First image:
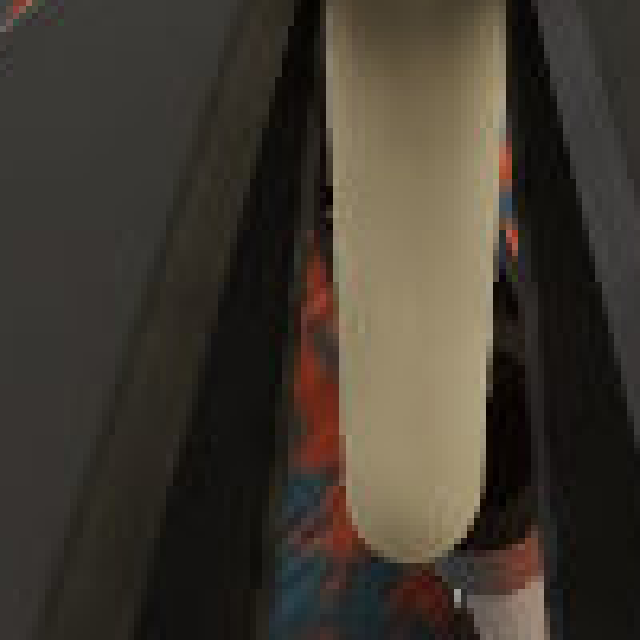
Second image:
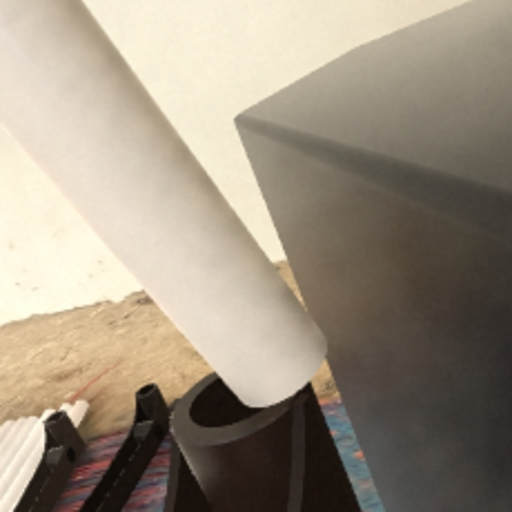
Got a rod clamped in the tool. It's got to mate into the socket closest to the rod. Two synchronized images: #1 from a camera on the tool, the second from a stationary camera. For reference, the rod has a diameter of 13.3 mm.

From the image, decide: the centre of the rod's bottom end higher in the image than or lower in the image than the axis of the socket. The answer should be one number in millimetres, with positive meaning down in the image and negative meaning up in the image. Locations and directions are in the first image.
4.5
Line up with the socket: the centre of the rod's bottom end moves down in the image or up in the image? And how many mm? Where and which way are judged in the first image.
up, 4.5 mm
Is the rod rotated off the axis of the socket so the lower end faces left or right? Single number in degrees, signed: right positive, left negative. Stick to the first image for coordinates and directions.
-4
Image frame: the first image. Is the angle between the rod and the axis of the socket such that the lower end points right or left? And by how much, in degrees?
left, 4 degrees
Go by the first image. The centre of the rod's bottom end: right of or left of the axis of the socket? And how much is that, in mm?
left, 6.0 mm
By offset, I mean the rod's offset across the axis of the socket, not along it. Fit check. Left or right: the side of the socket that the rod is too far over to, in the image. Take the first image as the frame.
Left
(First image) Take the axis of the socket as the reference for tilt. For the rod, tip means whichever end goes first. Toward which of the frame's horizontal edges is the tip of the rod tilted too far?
Toward the bottom edge
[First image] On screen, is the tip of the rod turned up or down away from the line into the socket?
down
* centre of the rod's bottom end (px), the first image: [413, 478]
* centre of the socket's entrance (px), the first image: [477, 426]
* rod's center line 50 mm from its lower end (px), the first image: [415, 185]
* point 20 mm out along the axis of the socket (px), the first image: [467, 379]
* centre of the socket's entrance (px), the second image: [237, 394]
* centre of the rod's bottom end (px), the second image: [281, 366]
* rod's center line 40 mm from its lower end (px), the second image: [61, 88]
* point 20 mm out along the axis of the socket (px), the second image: [174, 262]
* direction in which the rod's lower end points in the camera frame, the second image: [0.52, 0.72, 0.46]
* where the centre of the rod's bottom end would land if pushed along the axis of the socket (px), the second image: [289, 384]
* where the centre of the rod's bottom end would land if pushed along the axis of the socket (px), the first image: [415, 484]
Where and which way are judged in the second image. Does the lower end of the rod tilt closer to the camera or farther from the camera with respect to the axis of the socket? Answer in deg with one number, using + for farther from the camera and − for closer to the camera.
2
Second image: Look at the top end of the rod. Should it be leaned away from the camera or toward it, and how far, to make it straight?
Away from the camera, 2 degrees
